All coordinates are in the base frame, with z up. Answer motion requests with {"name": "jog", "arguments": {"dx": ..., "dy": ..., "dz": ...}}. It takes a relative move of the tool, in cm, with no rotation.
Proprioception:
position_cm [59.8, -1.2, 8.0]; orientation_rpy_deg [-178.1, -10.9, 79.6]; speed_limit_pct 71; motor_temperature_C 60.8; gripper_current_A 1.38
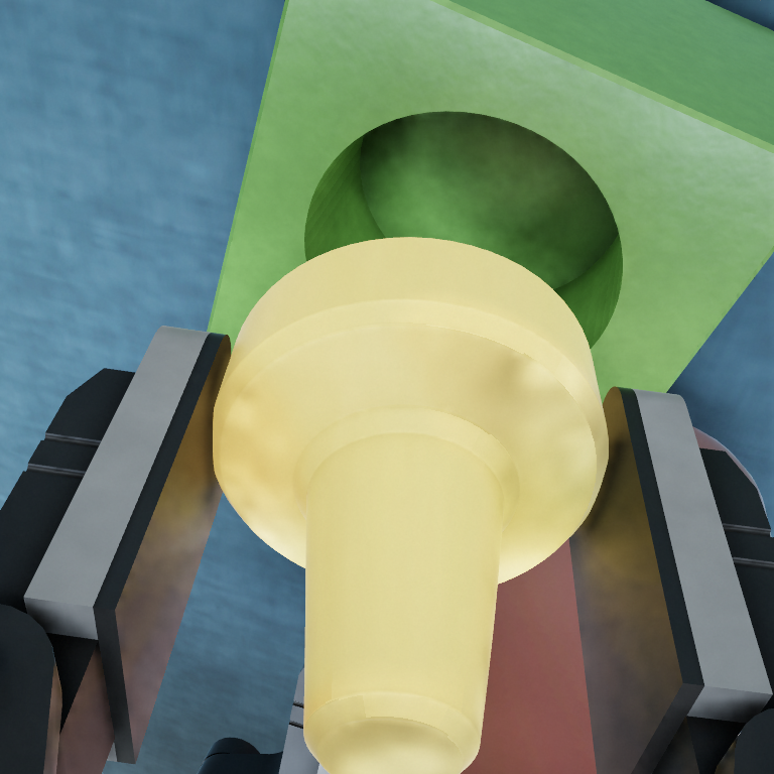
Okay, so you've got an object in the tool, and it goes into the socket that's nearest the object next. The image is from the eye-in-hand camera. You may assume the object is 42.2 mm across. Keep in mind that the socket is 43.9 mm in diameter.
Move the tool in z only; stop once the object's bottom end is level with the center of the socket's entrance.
{"name": "jog", "arguments": {"dx": 0.0, "dy": 0.0, "dz": -2.5}}
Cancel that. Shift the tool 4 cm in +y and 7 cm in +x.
{"name": "jog", "arguments": {"dx": 7.0, "dy": 4.0, "dz": 0.0}}
